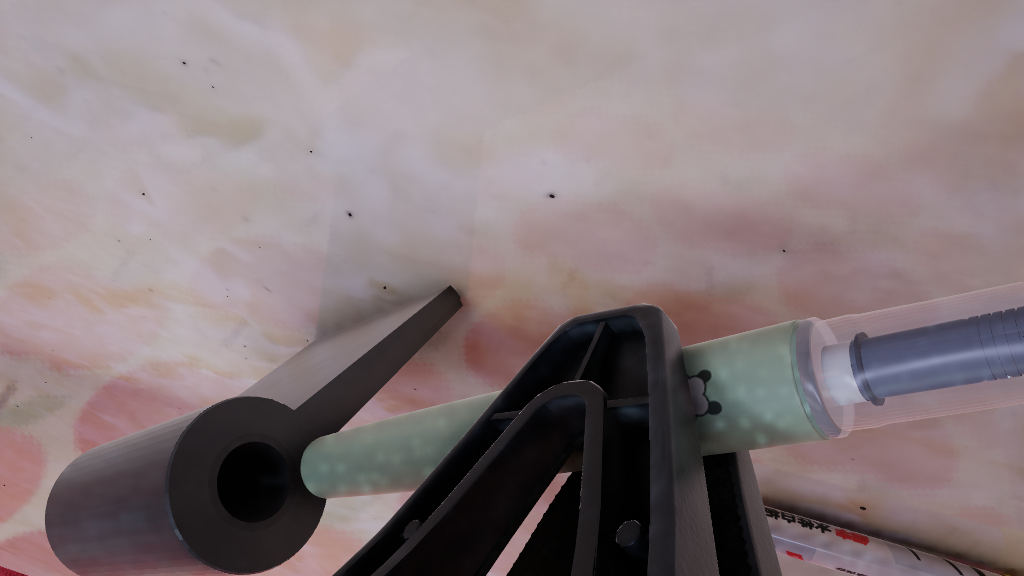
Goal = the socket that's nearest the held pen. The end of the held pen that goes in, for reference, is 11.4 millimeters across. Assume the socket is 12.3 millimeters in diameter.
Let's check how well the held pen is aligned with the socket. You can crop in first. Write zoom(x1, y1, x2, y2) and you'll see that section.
zoom(160, 236, 500, 576)
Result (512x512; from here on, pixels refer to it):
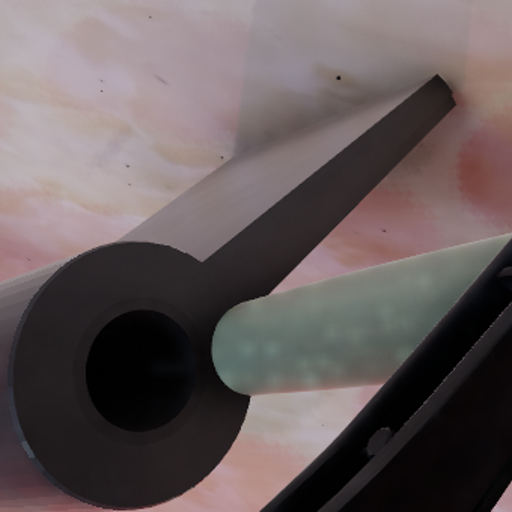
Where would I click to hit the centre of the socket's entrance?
(143, 369)
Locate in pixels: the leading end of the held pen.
(243, 349)
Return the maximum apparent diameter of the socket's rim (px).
123 px
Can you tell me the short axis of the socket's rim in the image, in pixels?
110 px
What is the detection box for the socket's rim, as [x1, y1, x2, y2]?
[85, 309, 196, 431]
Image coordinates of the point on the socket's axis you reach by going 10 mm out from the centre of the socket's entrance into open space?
(194, 358)
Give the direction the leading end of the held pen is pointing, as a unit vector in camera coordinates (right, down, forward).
[-0.76, 0.26, 0.60]
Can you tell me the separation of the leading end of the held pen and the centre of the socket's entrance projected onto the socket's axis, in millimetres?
4.0 mm
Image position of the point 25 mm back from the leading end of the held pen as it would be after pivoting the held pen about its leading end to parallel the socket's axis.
(393, 318)
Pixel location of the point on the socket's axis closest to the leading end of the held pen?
(162, 365)
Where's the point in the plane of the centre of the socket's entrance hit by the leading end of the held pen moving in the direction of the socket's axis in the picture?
(223, 353)
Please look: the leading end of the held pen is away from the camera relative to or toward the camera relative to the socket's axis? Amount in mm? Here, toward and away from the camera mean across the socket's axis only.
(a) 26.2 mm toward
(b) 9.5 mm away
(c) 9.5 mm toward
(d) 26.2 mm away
b
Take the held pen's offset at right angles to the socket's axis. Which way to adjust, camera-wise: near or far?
Near.
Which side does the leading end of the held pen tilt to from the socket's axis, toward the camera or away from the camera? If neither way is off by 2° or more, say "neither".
toward
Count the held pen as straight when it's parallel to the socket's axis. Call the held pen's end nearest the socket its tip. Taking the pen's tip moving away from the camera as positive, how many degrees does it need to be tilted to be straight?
3°
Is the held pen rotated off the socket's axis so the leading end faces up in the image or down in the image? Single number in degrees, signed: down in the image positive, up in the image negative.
-1
